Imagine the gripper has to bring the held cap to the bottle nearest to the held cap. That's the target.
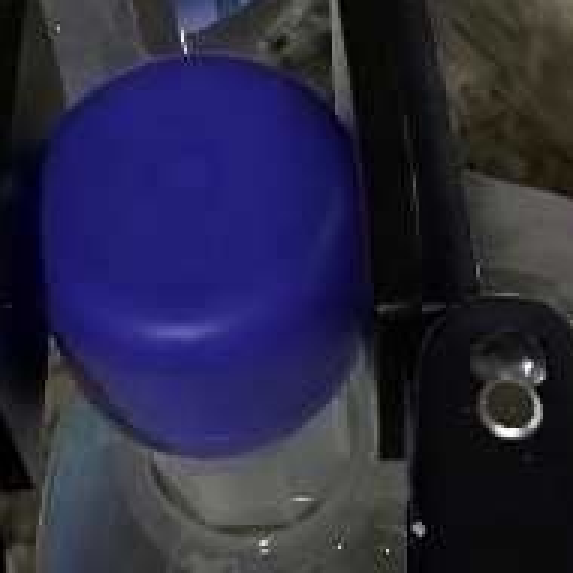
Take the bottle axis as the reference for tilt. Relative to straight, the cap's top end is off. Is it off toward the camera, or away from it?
away
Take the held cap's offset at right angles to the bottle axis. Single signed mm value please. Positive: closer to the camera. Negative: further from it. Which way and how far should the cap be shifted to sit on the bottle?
-1.5
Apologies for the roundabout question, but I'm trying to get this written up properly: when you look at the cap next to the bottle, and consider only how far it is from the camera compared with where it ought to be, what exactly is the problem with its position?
It's too close to the camera
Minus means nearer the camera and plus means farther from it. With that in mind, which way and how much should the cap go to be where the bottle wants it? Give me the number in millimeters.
+1.5 mm
